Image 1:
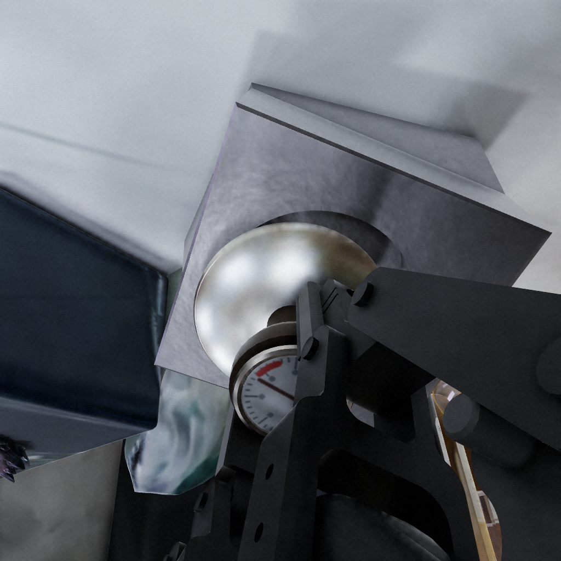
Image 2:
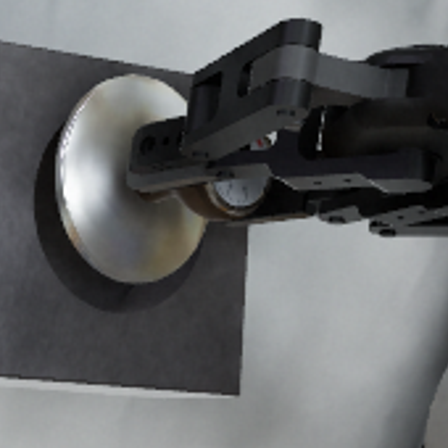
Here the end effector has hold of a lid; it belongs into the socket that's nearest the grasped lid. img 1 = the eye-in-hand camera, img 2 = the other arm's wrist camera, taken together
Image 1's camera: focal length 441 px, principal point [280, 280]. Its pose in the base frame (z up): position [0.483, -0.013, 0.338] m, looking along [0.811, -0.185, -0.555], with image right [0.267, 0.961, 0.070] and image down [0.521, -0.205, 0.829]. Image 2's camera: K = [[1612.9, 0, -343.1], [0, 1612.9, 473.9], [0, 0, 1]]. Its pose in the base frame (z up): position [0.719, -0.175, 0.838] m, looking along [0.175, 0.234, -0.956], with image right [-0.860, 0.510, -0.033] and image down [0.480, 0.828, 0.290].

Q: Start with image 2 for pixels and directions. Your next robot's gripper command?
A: Tilt the lid's rear end 2.3° toward the top of the picture and 5.3° to the near side, pivoting on its leading end. Shift the lid 8 mm toward the bottom of the picture. Then push it straight in.
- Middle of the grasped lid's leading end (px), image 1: [291, 315]
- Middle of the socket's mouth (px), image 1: [314, 303]
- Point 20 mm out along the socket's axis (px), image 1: [314, 333]
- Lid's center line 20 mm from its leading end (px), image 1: [291, 344]
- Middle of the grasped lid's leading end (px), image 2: [133, 180]
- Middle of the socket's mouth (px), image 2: [122, 207]
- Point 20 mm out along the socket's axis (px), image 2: [159, 199]
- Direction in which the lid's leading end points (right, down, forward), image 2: [-0.47, -0.04, 0.88]
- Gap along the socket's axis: 9 mm
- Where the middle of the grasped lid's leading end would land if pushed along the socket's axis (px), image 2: [116, 184]
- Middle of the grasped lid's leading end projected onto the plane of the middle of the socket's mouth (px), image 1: [292, 302]
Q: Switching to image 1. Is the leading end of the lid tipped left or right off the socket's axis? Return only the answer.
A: Left
